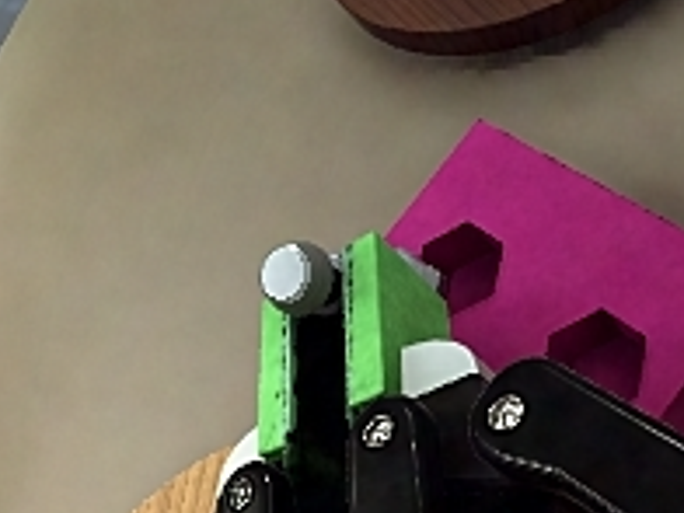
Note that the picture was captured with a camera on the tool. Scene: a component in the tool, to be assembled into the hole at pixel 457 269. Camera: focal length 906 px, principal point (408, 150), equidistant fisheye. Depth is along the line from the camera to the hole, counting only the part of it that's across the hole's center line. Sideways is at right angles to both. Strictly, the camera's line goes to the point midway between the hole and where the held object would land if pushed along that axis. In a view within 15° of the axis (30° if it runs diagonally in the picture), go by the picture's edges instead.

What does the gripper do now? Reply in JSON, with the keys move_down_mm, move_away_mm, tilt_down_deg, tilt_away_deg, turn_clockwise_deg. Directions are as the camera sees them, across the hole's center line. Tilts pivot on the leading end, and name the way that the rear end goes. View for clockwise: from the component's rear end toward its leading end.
{"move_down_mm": -12.7, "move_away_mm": 8.5, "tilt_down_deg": -10, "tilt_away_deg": 12, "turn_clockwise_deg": 0}
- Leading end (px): (403, 306)
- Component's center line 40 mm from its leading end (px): (283, 274)
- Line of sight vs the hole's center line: 37 degrees
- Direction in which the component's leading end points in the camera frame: [0.46, 0.27, 0.85]
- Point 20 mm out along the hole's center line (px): (411, 227)
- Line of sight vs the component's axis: 29 degrees
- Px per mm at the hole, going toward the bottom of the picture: 4.7
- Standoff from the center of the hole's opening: 16.4 mm
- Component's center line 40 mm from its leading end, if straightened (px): (280, 210)
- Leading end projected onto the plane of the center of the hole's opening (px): (443, 336)
